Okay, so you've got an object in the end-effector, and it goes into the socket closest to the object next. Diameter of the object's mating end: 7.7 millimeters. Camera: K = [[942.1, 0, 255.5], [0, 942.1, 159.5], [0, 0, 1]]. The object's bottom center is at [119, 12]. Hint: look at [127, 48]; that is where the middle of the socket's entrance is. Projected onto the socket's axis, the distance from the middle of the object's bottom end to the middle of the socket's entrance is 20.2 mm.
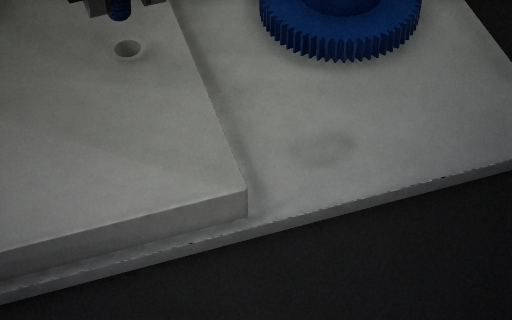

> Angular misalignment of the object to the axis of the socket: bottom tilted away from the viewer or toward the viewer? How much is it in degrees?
Away, 16 degrees
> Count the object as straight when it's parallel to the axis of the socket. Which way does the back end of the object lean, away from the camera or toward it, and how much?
Toward the camera, 16 degrees.
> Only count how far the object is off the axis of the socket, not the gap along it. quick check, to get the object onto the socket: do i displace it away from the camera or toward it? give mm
away from the camera, 5.3 mm
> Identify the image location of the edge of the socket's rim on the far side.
[126, 39]
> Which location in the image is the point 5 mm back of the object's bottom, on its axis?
[118, 3]
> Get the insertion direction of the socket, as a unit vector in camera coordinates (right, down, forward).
[0.01, 0.67, 0.74]
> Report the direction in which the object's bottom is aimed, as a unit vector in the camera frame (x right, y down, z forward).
[-0.09, 0.45, 0.89]
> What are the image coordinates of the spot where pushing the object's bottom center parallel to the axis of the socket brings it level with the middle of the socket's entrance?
[126, 58]
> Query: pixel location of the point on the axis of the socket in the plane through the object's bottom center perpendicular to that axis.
[120, 1]
